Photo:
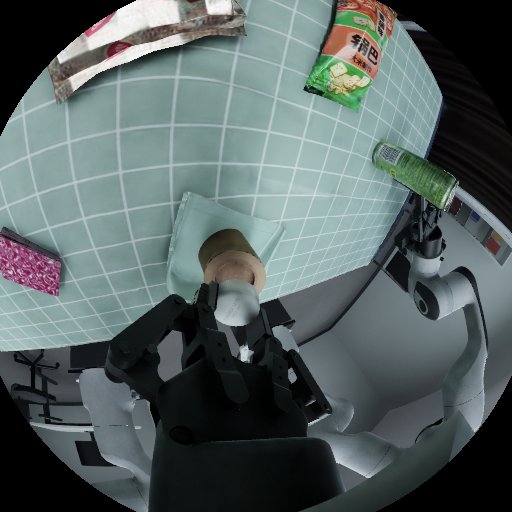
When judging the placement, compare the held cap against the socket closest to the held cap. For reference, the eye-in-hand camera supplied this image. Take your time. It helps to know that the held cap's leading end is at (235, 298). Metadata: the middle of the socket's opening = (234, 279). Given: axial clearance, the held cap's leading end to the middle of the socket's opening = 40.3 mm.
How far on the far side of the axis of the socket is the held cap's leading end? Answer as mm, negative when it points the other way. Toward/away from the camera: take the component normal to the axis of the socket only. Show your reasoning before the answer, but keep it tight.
Leading end at (235, 298), socket at (234, 279)
Gap along the axis ≈ 40.3 mm
Pushed straight in, it lands at (234, 277)
Its miss has a component of 2.5 px toward the camera
Scale that way ≈ 0.83 px/mm
Offset = 2.5 / 0.83 = 3.0 mm
Answer: -3.0
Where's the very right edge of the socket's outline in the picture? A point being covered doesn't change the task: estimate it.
(254, 279)
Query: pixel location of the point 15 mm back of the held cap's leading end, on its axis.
(234, 309)
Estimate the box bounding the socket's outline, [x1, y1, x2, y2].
[215, 261, 254, 296]
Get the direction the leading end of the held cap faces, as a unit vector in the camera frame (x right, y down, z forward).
[-0.03, -0.46, 0.89]
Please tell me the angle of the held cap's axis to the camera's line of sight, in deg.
40°
